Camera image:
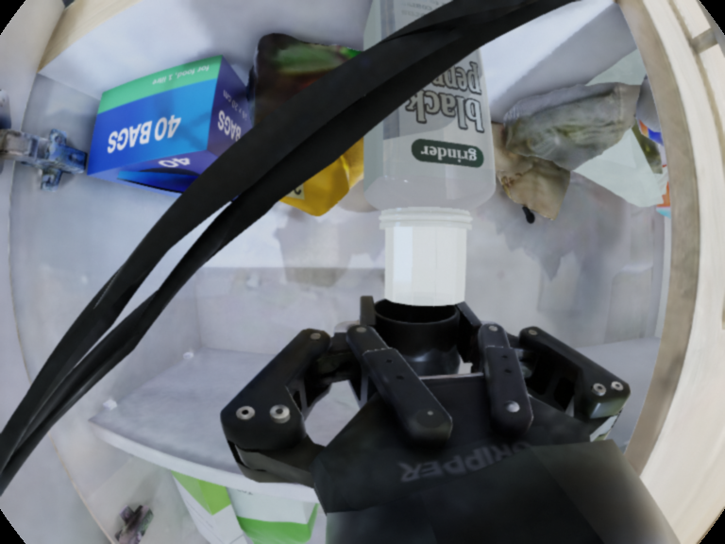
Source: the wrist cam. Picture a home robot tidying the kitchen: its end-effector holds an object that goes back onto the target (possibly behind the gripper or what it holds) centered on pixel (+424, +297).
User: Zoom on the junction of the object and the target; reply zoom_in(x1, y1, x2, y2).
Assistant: zoom_in(310, 230, 500, 420)
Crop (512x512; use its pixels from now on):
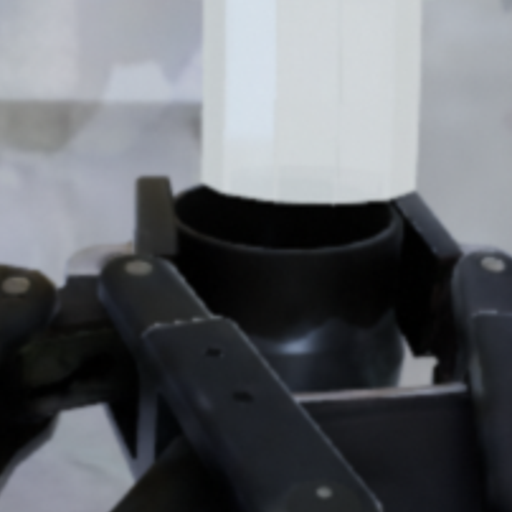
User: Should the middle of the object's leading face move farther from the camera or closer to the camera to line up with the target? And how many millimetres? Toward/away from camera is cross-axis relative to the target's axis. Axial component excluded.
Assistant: Hard to tell from this view: probably between 6.0 mm closer and 6.0 mm farther. I'd look again from closer, or from another side.
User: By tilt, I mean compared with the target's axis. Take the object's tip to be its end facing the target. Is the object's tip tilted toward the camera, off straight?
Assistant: Yes.
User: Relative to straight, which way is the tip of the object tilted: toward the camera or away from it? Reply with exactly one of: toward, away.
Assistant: toward
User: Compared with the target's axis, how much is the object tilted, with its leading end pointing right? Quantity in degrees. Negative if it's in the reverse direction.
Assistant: 0.6
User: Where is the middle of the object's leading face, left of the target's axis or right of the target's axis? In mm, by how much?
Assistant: 4.7 mm left
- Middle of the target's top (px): [308, 181]
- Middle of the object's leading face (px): [283, 208]
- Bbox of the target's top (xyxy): [204, 164, 414, 204]
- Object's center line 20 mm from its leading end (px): [278, 301]
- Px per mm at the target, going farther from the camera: 1.0
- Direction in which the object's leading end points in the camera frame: [-0.01, -0.98, -0.21]
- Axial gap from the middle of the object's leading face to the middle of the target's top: 5.5 mm
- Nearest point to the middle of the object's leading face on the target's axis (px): [307, 209]
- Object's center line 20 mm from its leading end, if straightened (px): [279, 306]
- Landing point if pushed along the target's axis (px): [284, 180]
